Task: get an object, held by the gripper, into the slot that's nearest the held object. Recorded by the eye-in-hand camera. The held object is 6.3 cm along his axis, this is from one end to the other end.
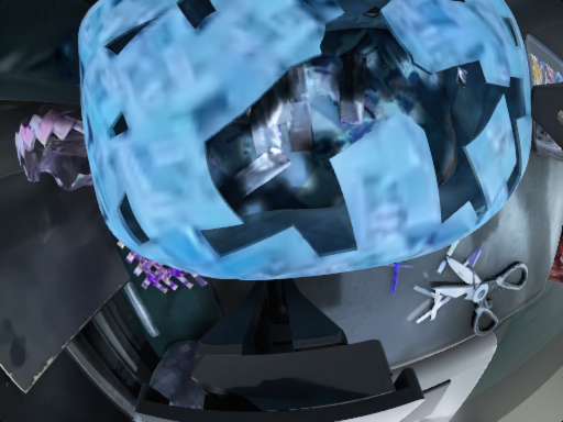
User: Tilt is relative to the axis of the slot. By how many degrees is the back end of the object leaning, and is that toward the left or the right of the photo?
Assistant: 2°, toward the right.

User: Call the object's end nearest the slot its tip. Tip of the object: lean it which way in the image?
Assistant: Right

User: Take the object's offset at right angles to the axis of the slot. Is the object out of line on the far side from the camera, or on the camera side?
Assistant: On the far side from the camera, 10.3 mm.

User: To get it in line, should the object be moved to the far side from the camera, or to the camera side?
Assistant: To the camera side, 10.3 mm.

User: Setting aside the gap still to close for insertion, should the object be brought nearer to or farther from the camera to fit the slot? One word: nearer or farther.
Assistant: nearer

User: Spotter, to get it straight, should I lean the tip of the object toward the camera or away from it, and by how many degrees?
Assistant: Away from the camera, 20°

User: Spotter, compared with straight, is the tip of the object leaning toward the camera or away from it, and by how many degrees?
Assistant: Toward the camera, 20°

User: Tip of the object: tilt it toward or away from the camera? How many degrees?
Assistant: Away, 20°
